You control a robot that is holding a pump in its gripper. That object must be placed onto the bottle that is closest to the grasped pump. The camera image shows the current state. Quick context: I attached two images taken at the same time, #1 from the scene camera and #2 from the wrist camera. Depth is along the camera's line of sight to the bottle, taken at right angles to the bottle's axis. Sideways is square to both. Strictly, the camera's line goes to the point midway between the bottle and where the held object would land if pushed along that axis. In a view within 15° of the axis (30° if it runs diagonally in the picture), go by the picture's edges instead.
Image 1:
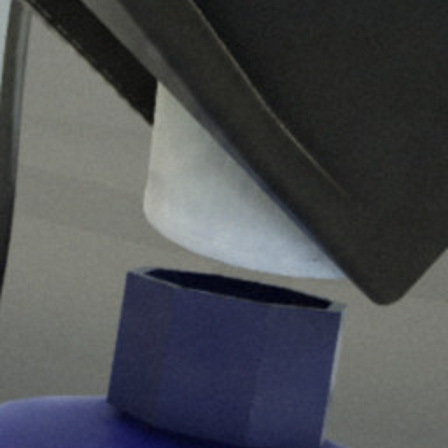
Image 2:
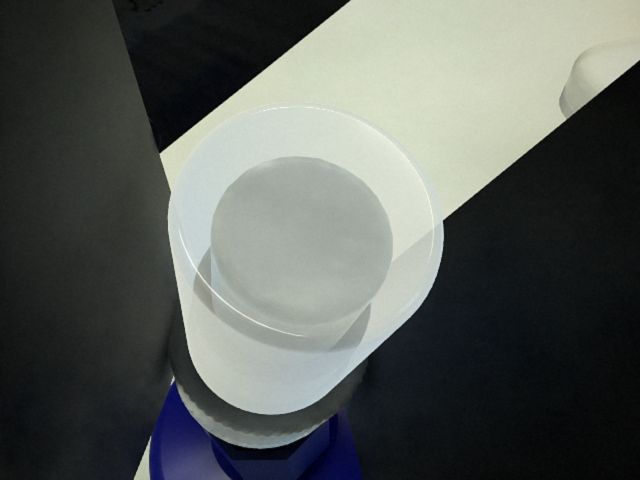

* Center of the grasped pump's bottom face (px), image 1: x=283, y=221
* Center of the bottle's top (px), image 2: x=263, y=395

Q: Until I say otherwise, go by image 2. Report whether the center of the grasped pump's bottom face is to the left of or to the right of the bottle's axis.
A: Right

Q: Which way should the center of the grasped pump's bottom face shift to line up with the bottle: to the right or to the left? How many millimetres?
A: Left, 1.9 mm
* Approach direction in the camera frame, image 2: [0.05, 0.61, 0.79]
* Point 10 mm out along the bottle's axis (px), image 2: x=254, y=370
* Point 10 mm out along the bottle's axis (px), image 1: x=254, y=188
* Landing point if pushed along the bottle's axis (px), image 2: x=268, y=374
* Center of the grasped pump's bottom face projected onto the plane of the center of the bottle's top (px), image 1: x=272, y=292
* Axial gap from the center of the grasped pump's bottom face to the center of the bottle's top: 7.1 mm

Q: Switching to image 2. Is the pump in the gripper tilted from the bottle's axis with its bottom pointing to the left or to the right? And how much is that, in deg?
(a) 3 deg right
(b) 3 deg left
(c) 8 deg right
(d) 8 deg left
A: d

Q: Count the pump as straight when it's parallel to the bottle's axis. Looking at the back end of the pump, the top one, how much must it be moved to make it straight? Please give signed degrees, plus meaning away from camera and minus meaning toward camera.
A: +16°

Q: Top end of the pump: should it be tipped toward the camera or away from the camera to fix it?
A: away

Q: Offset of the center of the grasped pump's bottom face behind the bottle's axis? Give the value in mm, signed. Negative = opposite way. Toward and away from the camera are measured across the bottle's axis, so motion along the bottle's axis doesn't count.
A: +3.3
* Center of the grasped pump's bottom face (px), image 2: x=263, y=355
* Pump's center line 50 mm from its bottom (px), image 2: x=312, y=210
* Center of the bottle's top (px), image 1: x=237, y=287
